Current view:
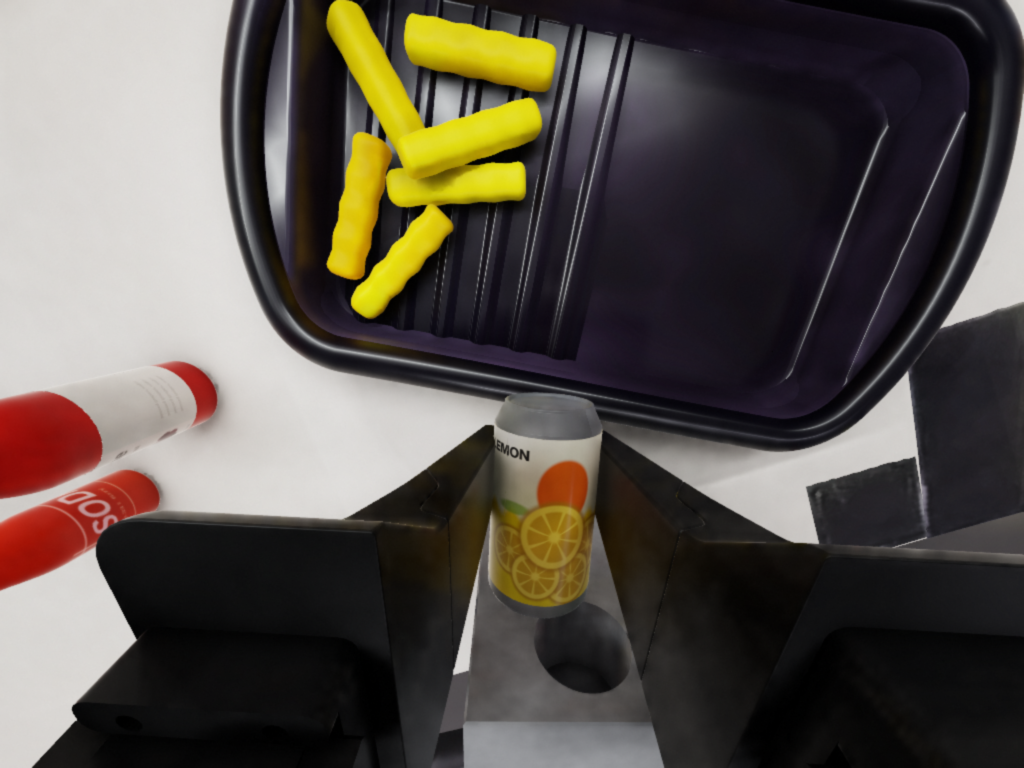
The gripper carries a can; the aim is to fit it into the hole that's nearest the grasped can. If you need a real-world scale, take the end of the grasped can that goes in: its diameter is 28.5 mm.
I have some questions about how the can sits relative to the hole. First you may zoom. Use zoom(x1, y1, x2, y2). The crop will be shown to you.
zoom(240, 298, 710, 768)
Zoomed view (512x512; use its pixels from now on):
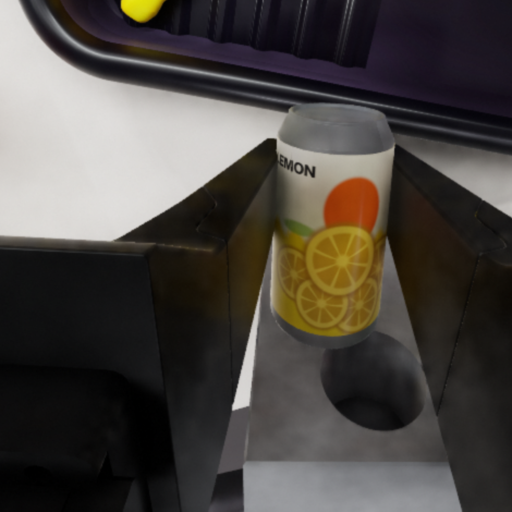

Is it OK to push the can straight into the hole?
Not yet. Swing the can's tail end 7° to the near side, pivoting on its leading end. Move the can 14 mm right and 3 mm to the far side. Then slide it straight in.
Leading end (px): [323, 308]
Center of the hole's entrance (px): [372, 373]
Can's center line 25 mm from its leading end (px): [329, 219]
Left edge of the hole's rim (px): [319, 363]
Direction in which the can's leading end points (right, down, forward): [-0.05, 0.99, 0.15]
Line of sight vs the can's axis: 53°
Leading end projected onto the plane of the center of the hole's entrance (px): [320, 374]
